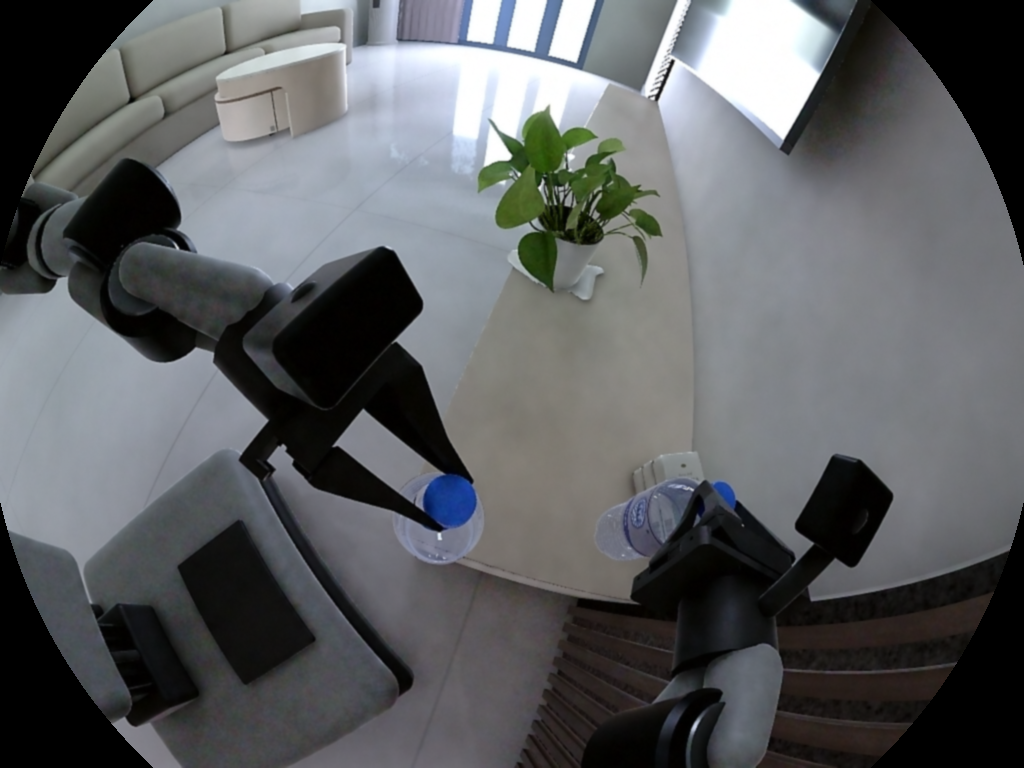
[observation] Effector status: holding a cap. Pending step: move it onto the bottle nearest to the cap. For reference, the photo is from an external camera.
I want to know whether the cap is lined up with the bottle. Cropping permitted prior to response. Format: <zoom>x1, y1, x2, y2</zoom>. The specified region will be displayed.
<zoom>410, 450, 530, 570</zoom>
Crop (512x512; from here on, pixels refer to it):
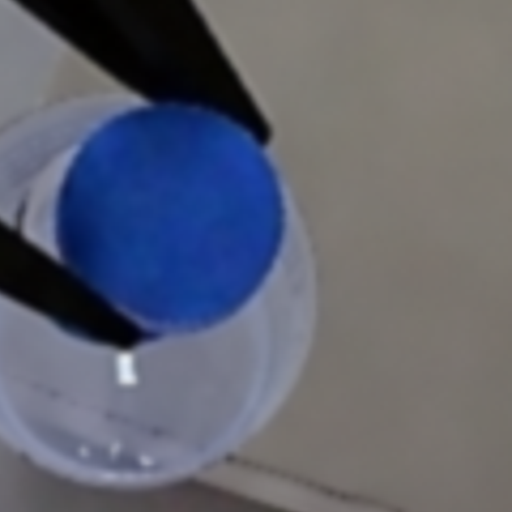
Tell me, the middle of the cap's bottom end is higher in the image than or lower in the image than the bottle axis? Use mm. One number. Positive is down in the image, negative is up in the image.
0.1
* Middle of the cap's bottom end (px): (166, 225)
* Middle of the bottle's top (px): (116, 228)
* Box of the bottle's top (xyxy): [21, 137, 210, 321]
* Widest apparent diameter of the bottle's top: 190 px
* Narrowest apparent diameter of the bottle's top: 180 px
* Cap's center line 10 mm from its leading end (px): (172, 213)
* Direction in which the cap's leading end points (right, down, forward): [-0.24, 0.46, 0.86]
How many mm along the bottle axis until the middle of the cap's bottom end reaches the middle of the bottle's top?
Unclear when looking along the axis: probably 0 to 22 mm. A look from the side would settle it.
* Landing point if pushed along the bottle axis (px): (165, 233)
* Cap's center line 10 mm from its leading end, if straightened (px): (167, 211)
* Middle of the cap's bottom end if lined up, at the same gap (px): (115, 220)
